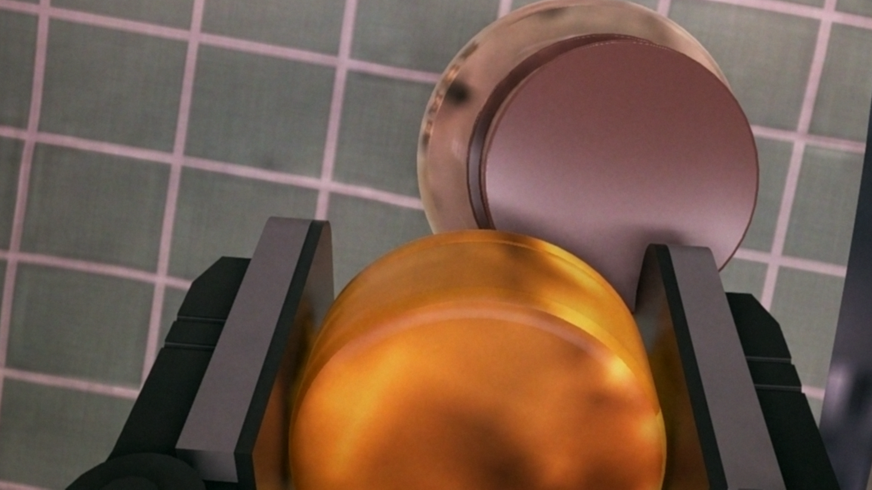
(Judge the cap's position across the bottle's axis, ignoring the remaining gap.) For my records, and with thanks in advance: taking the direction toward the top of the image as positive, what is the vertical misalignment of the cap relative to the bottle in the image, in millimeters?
-23.5 mm

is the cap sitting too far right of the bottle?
no

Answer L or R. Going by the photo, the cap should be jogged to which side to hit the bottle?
R

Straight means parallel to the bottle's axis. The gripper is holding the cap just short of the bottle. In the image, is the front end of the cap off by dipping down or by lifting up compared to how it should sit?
up
